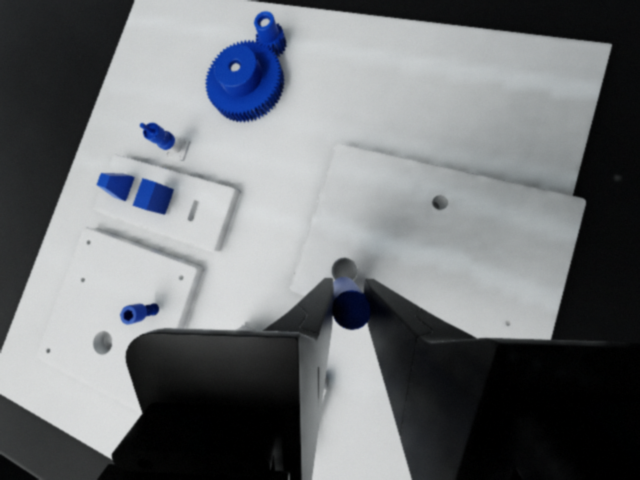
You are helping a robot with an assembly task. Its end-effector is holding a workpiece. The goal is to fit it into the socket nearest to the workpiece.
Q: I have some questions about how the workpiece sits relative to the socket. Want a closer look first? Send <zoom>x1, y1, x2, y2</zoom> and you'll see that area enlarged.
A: <zoom>280, 240, 400, 360</zoom>
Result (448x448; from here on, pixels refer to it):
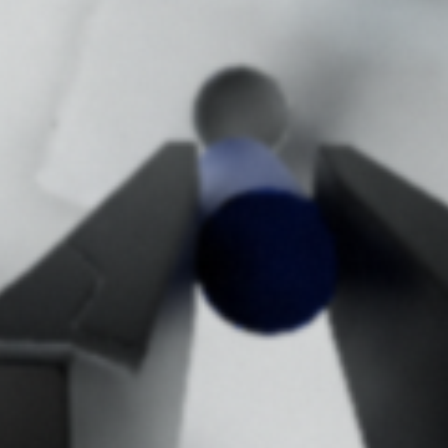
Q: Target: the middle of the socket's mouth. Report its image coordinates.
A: (242, 114)
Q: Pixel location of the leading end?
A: (238, 184)
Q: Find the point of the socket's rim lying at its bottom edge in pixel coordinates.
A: (242, 164)
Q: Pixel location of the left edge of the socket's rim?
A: (192, 114)
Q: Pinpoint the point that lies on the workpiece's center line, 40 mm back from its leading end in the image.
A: (260, 242)
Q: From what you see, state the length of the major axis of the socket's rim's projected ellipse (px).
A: 99 px
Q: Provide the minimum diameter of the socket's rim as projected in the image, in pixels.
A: 97 px
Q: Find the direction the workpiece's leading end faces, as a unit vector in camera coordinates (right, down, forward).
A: [0.04, 0.05, 1.00]
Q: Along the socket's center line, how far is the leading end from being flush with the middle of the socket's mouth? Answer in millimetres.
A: Unclear from nearly end-on: roughly 0 to 4 mm. A side view would help.
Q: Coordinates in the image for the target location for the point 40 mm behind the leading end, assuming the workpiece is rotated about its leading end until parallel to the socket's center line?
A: (224, 224)
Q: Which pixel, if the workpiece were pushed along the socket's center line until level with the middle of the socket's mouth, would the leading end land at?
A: (239, 183)
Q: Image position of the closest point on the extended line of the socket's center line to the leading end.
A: (241, 115)
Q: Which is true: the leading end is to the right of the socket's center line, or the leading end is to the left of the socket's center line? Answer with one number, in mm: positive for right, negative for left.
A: -0.6
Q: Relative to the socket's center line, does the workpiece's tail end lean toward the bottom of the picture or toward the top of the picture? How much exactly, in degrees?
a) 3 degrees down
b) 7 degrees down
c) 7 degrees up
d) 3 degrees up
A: a
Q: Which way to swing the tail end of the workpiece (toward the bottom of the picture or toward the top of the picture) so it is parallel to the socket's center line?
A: Up
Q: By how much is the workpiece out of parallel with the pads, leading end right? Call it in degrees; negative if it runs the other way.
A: 1
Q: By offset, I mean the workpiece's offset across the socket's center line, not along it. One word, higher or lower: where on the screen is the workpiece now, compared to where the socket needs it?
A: lower
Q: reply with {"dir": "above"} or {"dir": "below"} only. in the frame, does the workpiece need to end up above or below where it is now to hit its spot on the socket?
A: {"dir": "above"}
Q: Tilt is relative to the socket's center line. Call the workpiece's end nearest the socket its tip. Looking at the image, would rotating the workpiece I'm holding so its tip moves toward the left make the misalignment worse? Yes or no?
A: Yes
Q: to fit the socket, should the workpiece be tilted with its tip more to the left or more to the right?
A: right
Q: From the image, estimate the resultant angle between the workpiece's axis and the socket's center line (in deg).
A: 7 degrees
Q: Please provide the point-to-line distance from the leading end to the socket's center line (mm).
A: 11.7 mm
